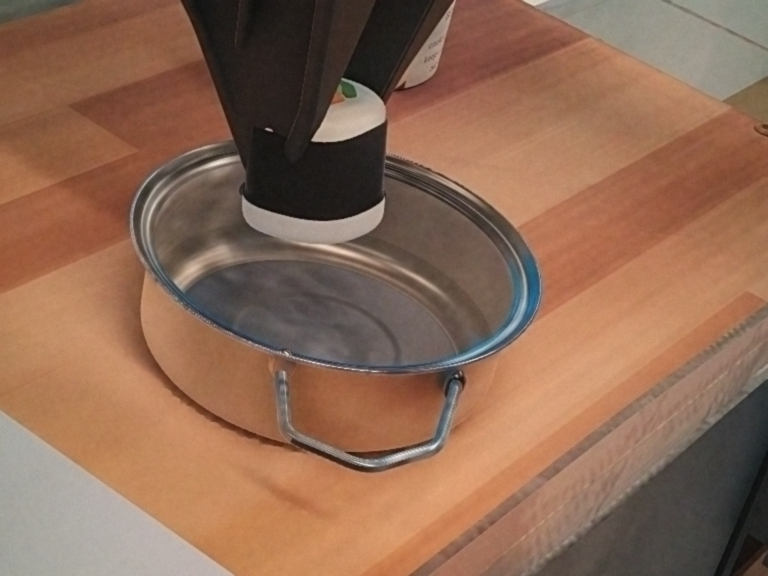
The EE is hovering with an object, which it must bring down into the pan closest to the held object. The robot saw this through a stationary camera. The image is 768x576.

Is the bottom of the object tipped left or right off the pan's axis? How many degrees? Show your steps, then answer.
Bottom at (313, 215)
20 mm back along its center line: (317, 137)
If it were straight, that would be at (329, 142)
The difference has a component of 13.0 px left
At about 4.33 px/mm, that's 13.0 / 4.33 = 3.0 mm
Its back end leans asin(3.0 / 20) = 9° that way, so its bottom points right
Answer: 9° right
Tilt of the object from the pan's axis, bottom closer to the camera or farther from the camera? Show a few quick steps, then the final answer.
If it were straight, the object would be seen about 59° from end-on
It's seen about 65° from end-on
Its back end leans 65 - 59 = 6° farther from the camera, so its bottom points closer to the camera
Answer: Closer
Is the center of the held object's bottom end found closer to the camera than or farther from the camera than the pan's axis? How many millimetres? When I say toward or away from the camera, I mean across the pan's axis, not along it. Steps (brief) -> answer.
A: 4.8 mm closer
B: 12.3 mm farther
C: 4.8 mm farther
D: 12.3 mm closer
Bottom at (313, 215), pan at (339, 243)
Gap along the axis ≈ 3.0 mm
Pushed straight in, it lands at (311, 226)
Its miss has a component of 10.7 px farther from the camera
Scale that way ≈ 2.22 px/mm
Offset = 10.7 / 2.22 = 4.8 mm
Answer: C
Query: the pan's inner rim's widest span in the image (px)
408
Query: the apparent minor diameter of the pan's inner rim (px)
216
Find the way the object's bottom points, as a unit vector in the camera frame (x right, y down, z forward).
[-0.06, 0.88, 0.46]
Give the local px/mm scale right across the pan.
4.2
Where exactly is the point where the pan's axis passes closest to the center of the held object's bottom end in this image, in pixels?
(341, 232)
